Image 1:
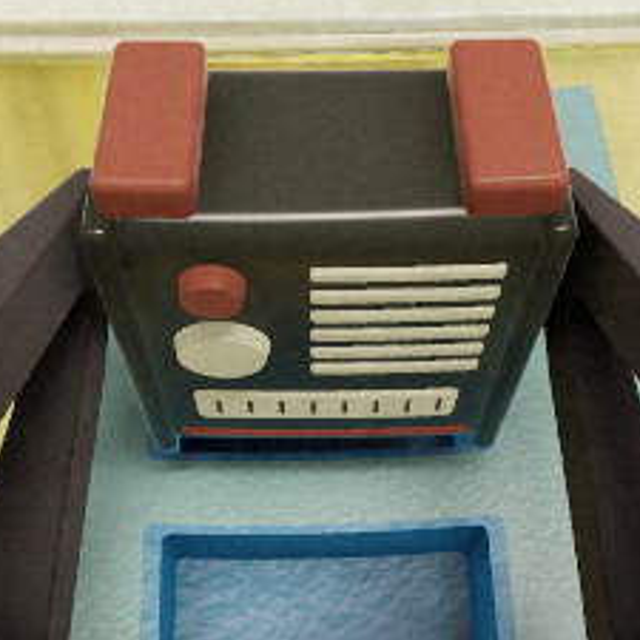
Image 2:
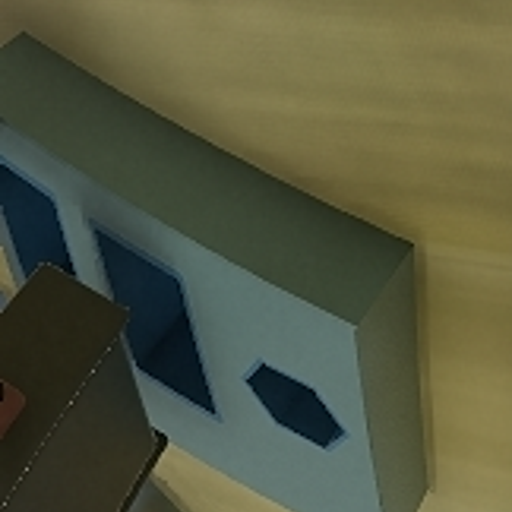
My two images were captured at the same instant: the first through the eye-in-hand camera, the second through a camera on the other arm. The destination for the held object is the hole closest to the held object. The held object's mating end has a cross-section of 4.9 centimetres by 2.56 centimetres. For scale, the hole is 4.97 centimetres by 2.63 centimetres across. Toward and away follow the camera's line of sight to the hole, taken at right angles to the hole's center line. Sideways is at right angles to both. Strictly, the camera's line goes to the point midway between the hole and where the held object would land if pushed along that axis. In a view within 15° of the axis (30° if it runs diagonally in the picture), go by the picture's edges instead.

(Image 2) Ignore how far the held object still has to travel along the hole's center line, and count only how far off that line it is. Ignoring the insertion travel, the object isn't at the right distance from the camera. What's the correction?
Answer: Bring it closer to the camera.

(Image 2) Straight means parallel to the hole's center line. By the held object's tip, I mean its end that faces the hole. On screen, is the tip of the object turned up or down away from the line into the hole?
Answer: up

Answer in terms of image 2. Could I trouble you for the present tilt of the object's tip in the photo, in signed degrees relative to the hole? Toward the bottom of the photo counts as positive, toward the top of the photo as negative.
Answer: -2.8°

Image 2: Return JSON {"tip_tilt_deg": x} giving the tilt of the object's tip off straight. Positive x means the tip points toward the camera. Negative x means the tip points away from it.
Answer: {"tip_tilt_deg": -3.1}

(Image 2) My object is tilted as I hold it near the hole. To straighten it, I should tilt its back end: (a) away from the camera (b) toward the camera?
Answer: a

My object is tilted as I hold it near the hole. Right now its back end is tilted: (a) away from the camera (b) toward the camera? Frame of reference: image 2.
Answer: b

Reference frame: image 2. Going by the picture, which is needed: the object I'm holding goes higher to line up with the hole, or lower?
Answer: lower
